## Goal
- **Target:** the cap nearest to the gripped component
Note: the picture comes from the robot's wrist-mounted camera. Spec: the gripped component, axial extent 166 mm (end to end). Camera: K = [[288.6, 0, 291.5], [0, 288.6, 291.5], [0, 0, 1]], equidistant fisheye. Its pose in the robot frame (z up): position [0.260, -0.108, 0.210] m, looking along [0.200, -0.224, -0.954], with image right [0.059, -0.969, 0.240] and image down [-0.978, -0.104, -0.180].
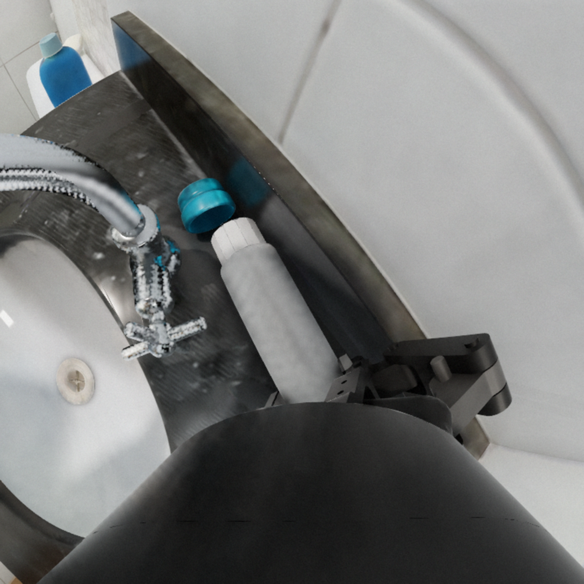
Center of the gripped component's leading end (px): (233,233)
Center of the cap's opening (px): (211,219)
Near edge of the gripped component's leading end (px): (227,221)
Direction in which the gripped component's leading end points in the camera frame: [-0.47, -0.85, 0.25]
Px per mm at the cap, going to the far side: 0.5
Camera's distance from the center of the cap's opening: 20.9 cm
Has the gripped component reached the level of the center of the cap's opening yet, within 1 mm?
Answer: No
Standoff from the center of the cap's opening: 17.0 mm
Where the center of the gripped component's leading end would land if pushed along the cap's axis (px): (223,213)
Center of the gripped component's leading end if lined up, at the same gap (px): (221,239)
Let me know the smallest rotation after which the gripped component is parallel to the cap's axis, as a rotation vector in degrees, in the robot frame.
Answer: [6, -9, 3]
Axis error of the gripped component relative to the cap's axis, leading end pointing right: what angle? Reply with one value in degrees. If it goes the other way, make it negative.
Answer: 1
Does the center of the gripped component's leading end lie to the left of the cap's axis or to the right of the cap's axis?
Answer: Right
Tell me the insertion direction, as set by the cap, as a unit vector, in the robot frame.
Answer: [0.84, 0.54, 0.00]
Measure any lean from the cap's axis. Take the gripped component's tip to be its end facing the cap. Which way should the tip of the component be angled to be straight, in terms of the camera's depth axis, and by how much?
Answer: Toward the camera, 12°
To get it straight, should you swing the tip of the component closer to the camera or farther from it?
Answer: closer
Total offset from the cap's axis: 9.2 mm
